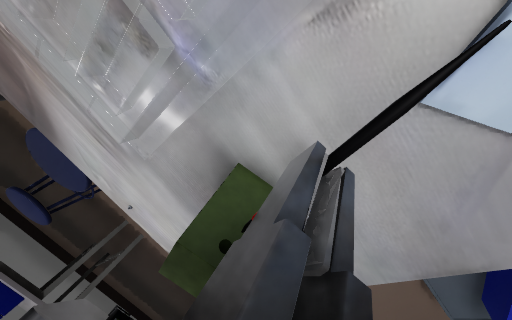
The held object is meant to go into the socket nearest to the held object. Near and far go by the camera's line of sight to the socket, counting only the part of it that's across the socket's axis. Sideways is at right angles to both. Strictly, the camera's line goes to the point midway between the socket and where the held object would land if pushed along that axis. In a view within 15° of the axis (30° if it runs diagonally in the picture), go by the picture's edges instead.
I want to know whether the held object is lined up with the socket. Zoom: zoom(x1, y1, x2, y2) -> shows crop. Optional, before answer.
zoom(190, 180, 290, 280)
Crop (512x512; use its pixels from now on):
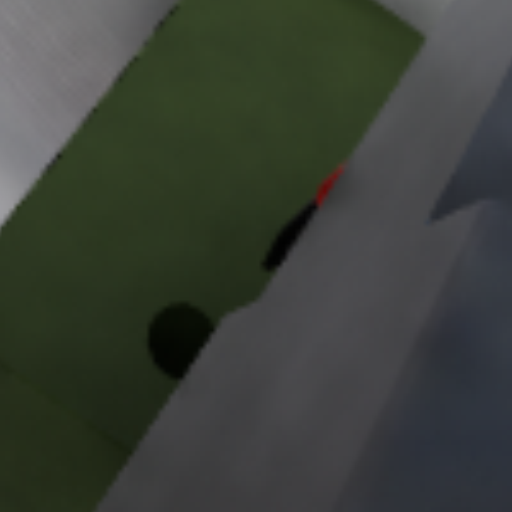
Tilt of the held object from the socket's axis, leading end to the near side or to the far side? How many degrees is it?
Unclear from this view: probably between 23.0 deg to the near side and 7.0 deg to the far side. I'd look again from closer, or from another side.
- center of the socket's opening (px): (184, 341)
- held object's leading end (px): (267, 265)
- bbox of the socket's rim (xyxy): [147, 303, 219, 382]
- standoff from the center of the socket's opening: 0.0131 m
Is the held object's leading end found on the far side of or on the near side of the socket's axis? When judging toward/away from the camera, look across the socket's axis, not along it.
far side
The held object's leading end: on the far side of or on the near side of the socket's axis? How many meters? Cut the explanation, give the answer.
far side, 0.0047 m
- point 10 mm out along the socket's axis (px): (223, 302)
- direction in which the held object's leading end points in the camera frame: [-0.60, 0.63, 0.50]
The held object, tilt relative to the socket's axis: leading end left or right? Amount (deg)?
left, 4.8 deg
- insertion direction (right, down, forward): [-0.48, 0.66, 0.58]
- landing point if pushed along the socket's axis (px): (214, 317)
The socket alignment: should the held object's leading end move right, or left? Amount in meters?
left, 0.0005 m
